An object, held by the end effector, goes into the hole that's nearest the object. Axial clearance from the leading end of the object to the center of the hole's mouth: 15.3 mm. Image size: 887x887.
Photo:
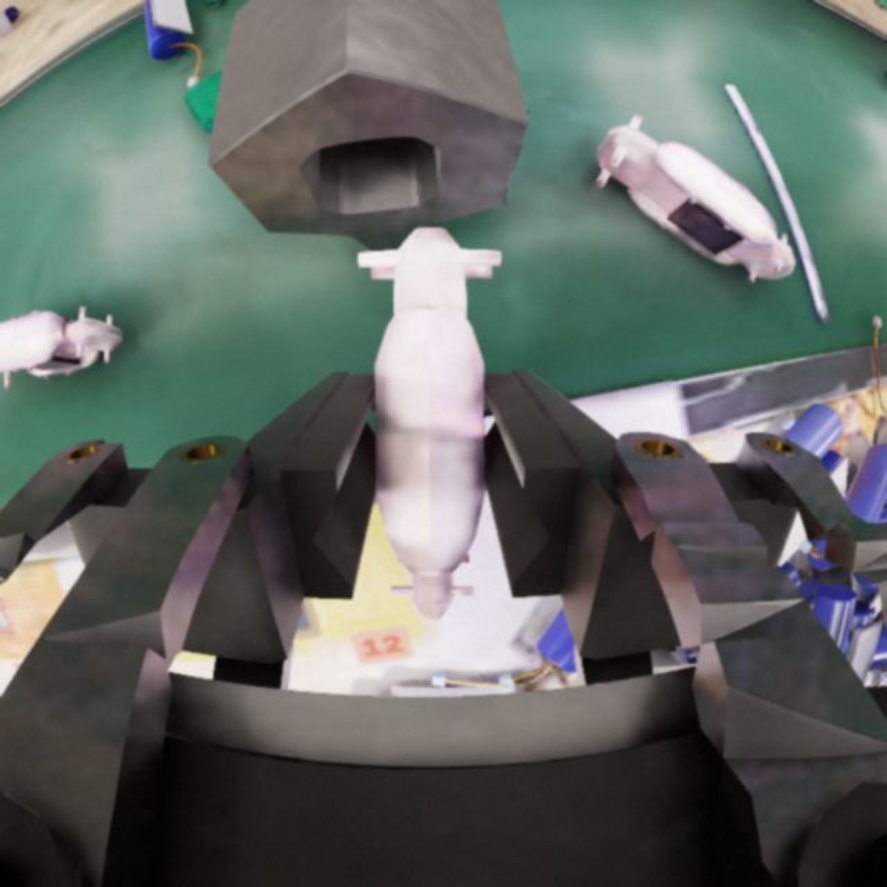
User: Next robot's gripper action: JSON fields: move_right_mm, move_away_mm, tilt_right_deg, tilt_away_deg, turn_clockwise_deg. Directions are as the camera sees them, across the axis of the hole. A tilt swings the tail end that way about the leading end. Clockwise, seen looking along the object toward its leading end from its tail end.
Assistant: {"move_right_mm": -12.3, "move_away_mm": -2.8, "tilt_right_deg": 5, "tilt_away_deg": -10, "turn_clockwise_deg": 0}
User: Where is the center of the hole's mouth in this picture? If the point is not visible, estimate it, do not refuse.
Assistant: (373, 179)
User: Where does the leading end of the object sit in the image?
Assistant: (430, 234)
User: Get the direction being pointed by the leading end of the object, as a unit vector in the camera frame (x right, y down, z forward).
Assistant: [0.00, -0.98, -0.21]
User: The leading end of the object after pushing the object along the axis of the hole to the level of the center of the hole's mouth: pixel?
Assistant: (425, 181)
